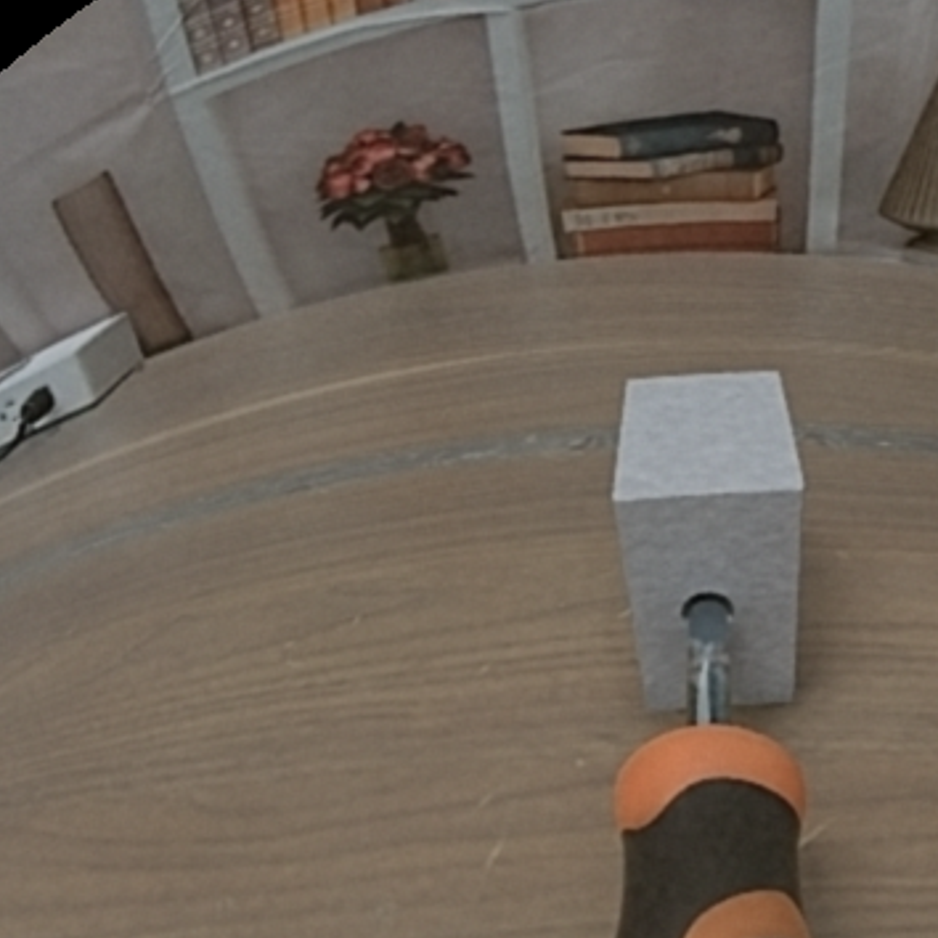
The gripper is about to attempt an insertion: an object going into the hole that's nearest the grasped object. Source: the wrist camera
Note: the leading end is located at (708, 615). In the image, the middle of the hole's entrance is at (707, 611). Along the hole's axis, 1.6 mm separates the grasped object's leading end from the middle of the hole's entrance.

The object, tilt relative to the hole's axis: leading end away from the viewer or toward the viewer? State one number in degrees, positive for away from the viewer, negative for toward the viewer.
4

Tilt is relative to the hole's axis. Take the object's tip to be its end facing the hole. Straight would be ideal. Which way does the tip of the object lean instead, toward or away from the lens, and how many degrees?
Away from the lens, 4°

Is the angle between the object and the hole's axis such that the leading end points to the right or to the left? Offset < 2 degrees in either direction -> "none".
none
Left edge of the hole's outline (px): (681, 613)
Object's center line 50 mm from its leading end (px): (710, 790)
